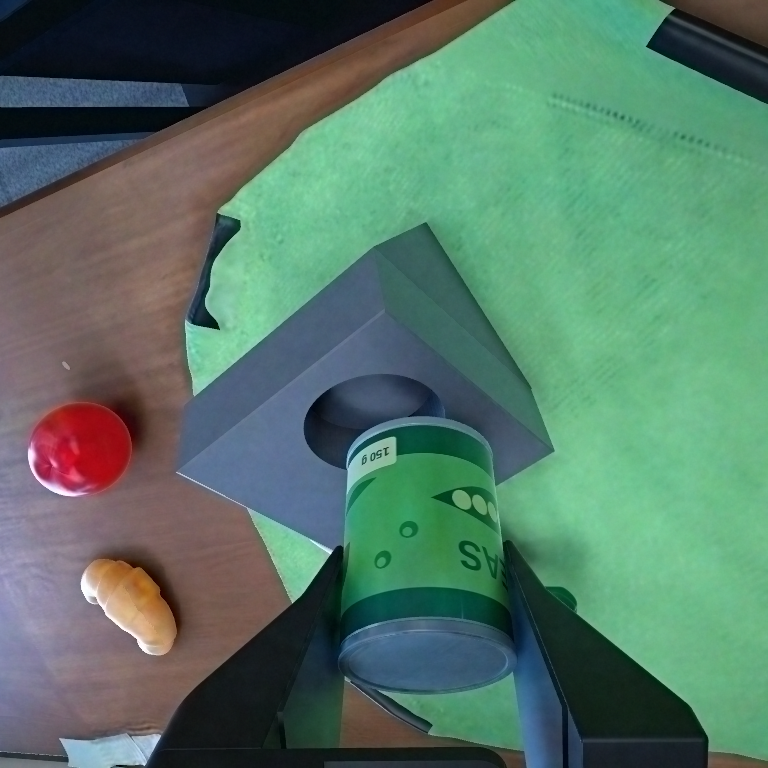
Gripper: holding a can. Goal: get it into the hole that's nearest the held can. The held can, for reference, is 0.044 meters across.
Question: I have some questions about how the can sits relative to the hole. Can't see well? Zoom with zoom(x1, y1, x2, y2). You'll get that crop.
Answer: zoom(230, 280, 650, 700)
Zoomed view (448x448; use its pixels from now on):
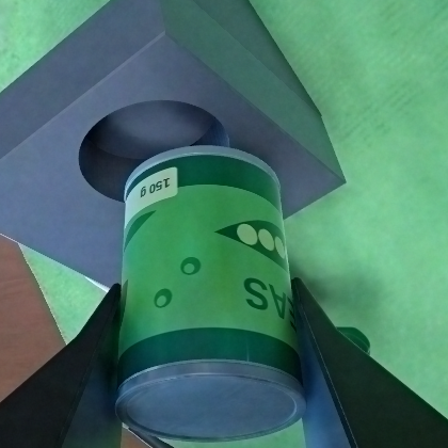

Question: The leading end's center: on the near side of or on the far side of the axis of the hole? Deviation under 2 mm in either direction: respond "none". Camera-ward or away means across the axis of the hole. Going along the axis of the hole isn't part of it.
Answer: far side

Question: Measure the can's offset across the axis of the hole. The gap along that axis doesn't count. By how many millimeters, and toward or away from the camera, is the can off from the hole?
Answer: 3.2 mm away from the camera.

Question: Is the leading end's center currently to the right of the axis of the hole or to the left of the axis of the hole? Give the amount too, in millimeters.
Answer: 11.7 mm right

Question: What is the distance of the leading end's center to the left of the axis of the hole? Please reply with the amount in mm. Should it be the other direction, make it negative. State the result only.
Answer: -11.7

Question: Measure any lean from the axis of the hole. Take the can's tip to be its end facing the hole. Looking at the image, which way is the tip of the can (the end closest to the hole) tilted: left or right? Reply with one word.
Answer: right

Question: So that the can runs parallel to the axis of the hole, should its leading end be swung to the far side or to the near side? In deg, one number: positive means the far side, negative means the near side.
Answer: 4

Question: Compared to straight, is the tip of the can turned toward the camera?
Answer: Yes
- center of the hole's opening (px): (154,156)
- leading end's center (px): (202,192)
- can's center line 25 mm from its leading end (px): (205,271)
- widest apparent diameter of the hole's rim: 152 px
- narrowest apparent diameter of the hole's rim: 103 px
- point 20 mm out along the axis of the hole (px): (162,209)
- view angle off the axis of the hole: 47°
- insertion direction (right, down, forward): [-0.11, -0.68, 0.72]
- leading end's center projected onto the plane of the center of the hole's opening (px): (194,156)
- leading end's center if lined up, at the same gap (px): (159,192)
